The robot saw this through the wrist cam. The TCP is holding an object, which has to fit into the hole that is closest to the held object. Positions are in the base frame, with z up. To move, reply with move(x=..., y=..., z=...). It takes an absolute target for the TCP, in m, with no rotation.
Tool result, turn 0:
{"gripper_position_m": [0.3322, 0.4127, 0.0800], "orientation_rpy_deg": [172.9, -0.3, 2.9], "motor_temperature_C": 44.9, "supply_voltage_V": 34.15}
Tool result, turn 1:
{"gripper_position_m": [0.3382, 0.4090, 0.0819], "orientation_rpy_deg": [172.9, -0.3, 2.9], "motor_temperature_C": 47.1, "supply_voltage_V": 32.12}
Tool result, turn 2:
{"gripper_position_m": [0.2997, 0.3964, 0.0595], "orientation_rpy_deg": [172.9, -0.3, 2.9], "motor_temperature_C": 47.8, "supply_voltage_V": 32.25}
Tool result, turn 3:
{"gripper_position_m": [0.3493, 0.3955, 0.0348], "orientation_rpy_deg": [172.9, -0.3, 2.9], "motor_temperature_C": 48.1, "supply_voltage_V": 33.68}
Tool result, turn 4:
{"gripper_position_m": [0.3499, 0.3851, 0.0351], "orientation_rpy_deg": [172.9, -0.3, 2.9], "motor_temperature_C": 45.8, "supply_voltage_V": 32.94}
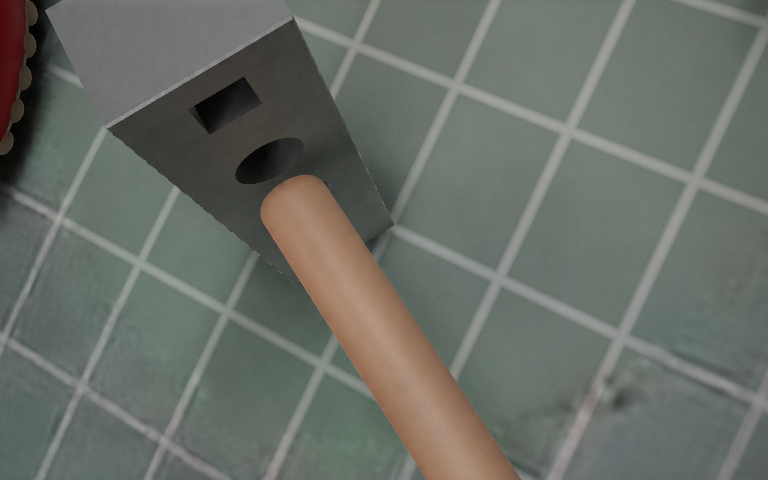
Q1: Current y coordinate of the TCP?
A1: 0.3851
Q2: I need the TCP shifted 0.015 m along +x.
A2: move(x=0.3649, y=0.3851, z=0.0351)
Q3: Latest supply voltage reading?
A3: 32.94 V
